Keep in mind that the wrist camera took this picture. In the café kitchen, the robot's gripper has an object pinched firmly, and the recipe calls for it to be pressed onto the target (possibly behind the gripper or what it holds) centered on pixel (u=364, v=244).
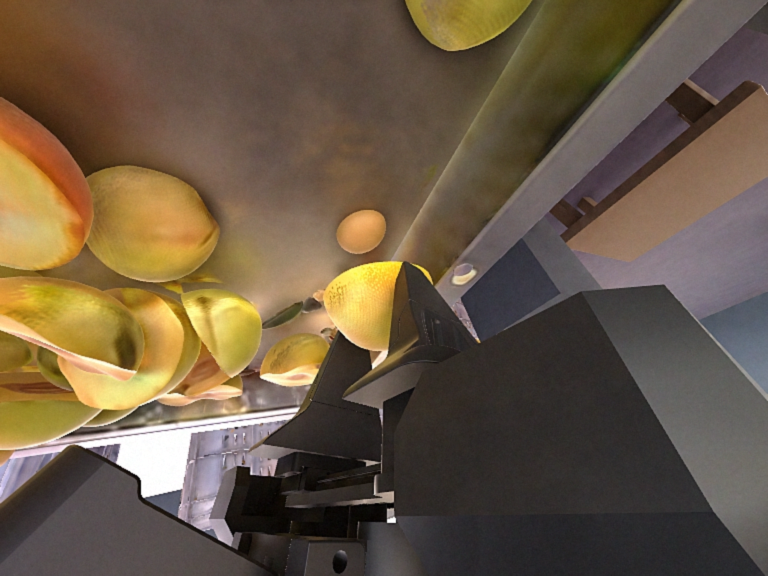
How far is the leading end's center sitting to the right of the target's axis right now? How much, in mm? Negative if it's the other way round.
2
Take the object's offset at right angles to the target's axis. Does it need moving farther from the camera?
No.
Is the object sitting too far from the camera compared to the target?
Yes
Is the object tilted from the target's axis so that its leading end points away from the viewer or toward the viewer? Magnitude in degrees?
3.7° toward
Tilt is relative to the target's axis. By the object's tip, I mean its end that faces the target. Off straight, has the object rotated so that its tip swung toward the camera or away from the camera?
Toward the camera
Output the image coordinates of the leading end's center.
[380, 292]
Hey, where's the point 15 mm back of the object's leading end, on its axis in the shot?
[387, 317]
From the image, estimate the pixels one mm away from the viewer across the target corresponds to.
1.2
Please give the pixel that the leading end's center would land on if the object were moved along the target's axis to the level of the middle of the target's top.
[368, 245]
